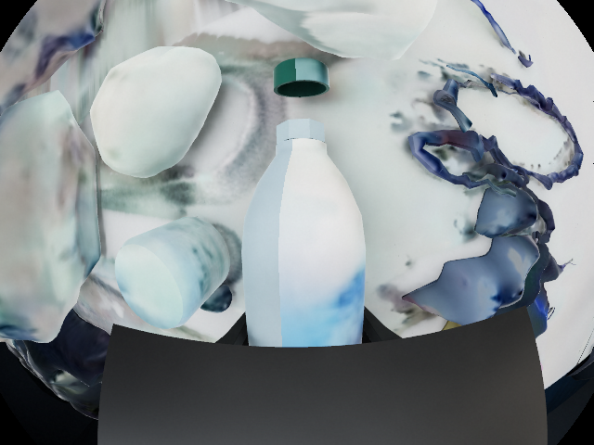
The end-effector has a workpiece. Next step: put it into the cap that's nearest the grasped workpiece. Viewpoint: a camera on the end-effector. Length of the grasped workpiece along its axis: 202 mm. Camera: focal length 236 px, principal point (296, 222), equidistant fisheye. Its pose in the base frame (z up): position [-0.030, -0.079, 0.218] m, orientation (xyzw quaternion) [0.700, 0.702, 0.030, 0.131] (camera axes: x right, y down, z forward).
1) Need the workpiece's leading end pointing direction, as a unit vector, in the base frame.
[-0.98, -0.04, -0.20]

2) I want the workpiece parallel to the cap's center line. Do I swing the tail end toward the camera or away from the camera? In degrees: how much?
12° away

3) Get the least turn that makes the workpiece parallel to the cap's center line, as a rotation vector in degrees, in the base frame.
[0, 12, -1]

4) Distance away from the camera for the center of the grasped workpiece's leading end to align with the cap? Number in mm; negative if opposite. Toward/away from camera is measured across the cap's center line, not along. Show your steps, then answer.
Leading end at (300, 127), cap at (301, 89)
Gap along the axis ≈ 25.3 mm
Pushed straight in, it lands at (298, 88)
Its miss has a component of 1.6 px toward the camera
Scale that way ≈ 0.53 px/mm
Offset = 1.6 / 0.53 = 3.0 mm
Final answer: +3.0

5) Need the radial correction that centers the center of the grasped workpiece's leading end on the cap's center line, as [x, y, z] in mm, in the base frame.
[0.0, 1.4, -3.2]

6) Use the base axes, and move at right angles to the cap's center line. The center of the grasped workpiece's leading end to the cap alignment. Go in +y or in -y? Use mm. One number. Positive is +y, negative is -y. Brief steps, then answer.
Move right ≈ 1.7 mm, along [-0.03, 0.99, -0.11]
Move away from the camera ≈ 3.0 mm, along [0.00, -0.11, -0.99]
y: 1.7 × 0.99 + 3.0 × -0.11 = 1.4 mm
Final answer: +1.4

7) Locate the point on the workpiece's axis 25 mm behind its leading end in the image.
(301, 168)

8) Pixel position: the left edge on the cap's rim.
(276, 91)

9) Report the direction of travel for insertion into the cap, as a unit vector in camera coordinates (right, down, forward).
[-0.04, -0.97, -0.22]

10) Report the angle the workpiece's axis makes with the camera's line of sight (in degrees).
68

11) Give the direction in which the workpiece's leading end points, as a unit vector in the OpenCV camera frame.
[-0.02, -1.00, -0.02]

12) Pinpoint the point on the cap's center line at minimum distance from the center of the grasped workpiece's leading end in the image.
(303, 128)

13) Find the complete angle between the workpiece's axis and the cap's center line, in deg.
12
